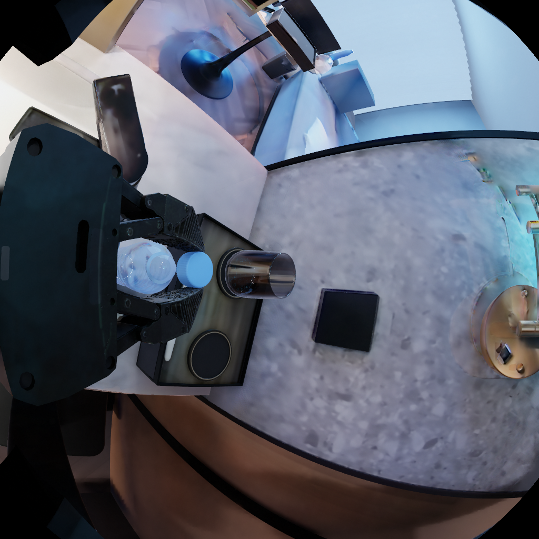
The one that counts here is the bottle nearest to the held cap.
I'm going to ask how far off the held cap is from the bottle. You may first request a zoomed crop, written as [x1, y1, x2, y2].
[120, 220, 220, 320]
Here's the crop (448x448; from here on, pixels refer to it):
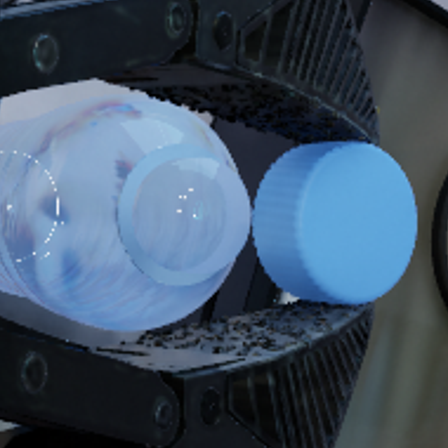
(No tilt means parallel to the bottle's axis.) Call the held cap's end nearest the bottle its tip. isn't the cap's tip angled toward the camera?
yes
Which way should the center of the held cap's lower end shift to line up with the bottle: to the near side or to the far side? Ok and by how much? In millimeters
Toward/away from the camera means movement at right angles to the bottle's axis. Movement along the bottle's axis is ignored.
near side, 6.9 mm
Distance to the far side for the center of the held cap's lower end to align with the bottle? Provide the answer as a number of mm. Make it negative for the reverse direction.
-6.9
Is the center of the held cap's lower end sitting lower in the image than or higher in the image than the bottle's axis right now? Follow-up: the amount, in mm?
lower, 0.3 mm
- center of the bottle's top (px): (201, 215)
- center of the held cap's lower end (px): (315, 222)
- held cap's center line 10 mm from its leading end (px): (348, 222)
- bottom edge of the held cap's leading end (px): (313, 301)
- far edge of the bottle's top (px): (251, 218)
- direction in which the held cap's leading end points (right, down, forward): [-0.84, -0.01, 0.54]
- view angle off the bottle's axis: 26 degrees
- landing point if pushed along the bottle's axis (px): (228, 218)
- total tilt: 6 degrees
